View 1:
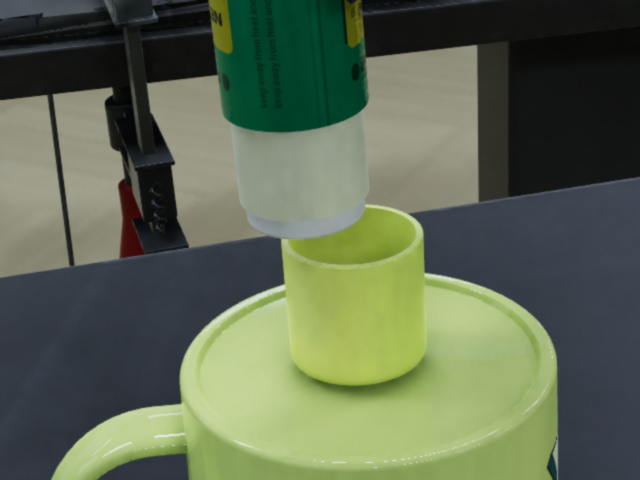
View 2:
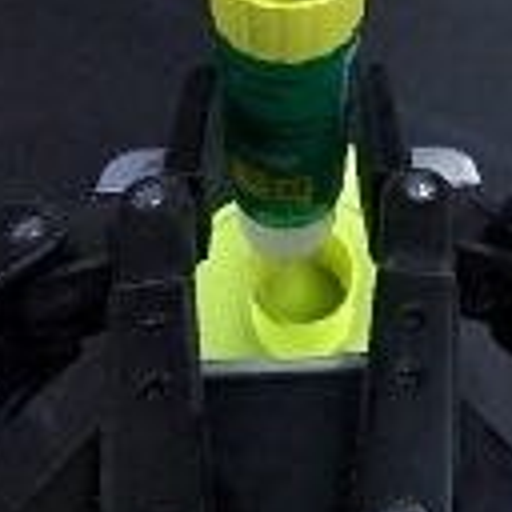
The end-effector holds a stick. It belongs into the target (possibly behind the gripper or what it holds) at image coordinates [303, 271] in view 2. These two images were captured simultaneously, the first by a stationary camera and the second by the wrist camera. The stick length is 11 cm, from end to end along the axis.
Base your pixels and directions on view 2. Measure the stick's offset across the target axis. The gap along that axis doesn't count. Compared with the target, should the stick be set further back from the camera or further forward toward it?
Further forward
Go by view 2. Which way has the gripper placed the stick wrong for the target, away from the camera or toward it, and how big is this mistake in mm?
Away from the camera, 11.3 mm.
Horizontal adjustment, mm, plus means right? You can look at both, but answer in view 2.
4.2 mm
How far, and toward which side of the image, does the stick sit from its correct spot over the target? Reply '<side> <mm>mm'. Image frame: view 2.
left 4.2mm
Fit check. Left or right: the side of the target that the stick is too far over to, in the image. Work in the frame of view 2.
Left
